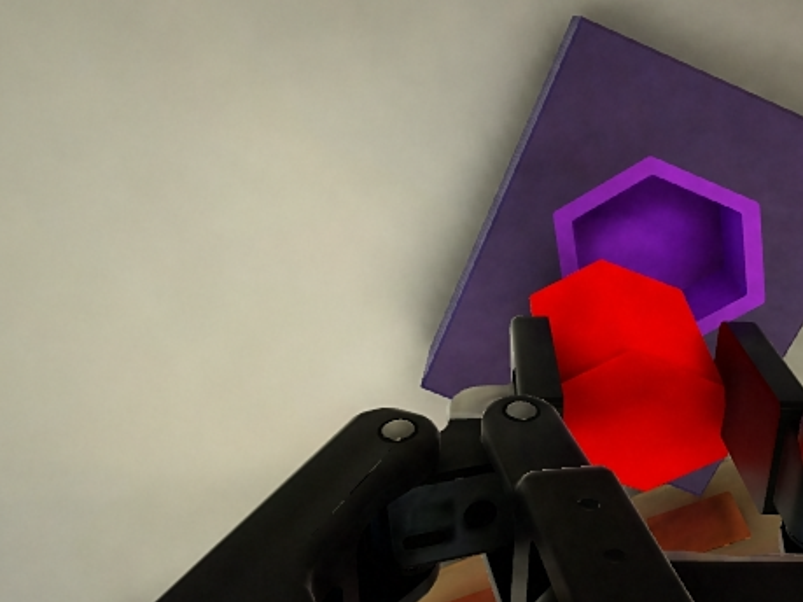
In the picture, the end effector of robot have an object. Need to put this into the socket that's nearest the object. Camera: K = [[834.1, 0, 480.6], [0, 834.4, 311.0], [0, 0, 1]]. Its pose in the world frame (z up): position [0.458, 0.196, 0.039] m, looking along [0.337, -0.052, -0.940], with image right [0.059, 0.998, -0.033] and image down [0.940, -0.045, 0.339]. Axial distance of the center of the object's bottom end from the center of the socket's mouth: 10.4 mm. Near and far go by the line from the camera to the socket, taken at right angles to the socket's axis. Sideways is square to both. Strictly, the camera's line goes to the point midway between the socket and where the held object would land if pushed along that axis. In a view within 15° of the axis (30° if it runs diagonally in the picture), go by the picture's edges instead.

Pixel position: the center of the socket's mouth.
(660, 258)
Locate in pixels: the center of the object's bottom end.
(609, 323)
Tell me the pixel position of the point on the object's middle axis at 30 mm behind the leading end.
(629, 397)
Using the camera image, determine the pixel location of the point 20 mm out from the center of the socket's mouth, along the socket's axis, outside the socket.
(675, 283)
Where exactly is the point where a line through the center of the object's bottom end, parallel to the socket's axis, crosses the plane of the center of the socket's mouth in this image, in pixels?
(604, 309)
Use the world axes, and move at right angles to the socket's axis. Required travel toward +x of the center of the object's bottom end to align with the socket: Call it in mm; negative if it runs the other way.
-12.6
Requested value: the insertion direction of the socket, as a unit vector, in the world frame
[0.00, 0.00, -1.00]
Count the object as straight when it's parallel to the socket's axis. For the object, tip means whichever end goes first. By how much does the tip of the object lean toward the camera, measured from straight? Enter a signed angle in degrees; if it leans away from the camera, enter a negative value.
10°
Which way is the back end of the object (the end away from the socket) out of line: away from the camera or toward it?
Away from the camera
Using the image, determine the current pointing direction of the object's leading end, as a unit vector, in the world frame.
[-0.18, -0.03, -0.98]
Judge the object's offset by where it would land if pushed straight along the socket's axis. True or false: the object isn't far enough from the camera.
False
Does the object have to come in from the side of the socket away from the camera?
Yes
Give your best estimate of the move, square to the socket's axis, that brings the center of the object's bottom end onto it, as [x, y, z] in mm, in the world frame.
[-12.6, 13.7, 0.0]
